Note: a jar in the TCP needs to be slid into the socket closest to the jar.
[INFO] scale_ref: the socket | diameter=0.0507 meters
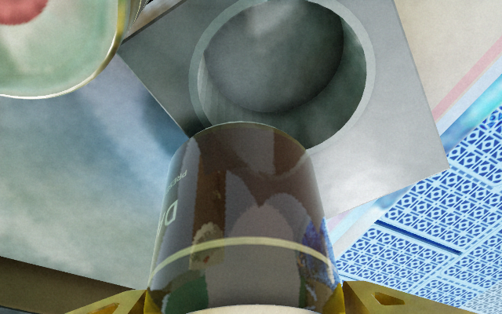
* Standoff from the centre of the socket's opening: 4.4 mm
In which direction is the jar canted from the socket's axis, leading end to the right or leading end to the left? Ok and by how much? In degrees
0°
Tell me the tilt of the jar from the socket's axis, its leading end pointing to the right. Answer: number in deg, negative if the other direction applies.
0
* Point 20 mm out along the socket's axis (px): (290, 122)
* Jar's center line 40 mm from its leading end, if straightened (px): (243, 273)
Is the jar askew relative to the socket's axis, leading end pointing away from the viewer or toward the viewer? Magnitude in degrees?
Toward, 6°
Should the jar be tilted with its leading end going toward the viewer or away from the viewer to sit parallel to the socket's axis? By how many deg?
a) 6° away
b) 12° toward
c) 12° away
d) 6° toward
a
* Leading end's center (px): (241, 172)
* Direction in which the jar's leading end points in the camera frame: [-0.04, -0.68, 0.73]
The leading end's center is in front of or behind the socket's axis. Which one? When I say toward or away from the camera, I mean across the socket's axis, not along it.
Behind
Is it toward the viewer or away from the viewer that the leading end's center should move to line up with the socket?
Toward
